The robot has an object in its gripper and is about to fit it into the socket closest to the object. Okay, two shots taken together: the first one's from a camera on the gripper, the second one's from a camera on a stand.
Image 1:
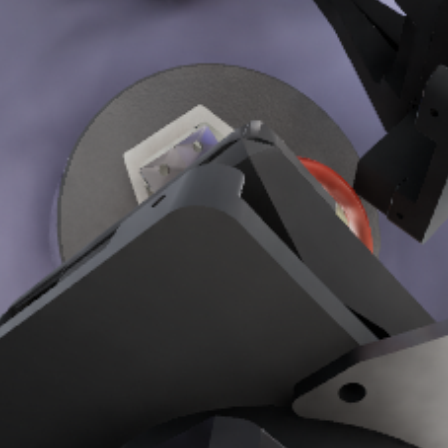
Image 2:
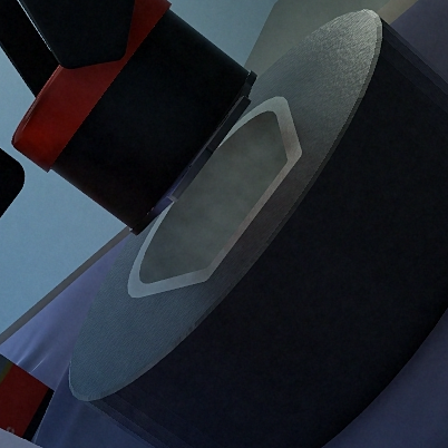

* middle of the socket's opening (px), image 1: [232, 223]
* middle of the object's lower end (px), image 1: [227, 230]
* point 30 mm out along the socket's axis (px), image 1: [264, 209]
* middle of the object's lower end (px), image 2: [198, 154]
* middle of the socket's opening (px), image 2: [212, 199]
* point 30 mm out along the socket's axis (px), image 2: [118, 125]
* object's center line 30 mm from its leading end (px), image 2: [100, 79]
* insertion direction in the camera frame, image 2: [0.76, 0.57, 0.31]
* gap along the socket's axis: 0.98 cm
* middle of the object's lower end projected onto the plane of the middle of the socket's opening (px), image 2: [228, 178]
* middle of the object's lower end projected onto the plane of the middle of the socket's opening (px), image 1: [217, 234]
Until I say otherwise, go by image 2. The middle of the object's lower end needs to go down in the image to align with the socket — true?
yes
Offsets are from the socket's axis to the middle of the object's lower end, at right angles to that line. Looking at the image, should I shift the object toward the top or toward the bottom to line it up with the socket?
Shift it toward the bottom of the image.
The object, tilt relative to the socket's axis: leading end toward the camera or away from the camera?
toward
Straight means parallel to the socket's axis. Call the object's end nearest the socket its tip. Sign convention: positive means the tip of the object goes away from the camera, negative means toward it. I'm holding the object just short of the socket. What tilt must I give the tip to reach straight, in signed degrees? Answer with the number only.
8
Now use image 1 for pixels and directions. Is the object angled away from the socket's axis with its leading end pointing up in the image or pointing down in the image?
up
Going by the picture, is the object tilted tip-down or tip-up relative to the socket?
tip-up
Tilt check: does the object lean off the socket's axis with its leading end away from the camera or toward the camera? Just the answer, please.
toward
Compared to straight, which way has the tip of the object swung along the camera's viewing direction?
Toward the camera
